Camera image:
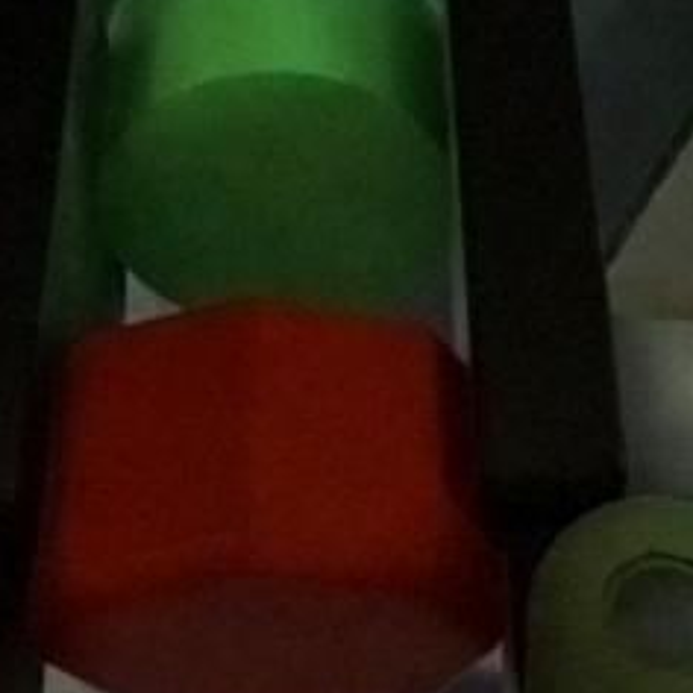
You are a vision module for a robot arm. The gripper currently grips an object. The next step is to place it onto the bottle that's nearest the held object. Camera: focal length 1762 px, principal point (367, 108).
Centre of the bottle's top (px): (277, 210)
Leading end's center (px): (270, 409)
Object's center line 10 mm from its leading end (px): (268, 588)
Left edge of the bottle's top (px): (94, 204)
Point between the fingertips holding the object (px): (278, 39)
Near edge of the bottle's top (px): (282, 68)
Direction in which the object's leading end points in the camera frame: [-0.02, -0.80, 0.59]
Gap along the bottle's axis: 15.5 mm
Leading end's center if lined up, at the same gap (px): (271, 407)
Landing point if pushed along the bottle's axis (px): (276, 212)
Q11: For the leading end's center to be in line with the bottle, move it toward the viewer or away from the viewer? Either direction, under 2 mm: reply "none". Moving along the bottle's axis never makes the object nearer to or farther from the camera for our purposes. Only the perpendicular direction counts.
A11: none
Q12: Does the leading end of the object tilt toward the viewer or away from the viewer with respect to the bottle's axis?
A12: Toward
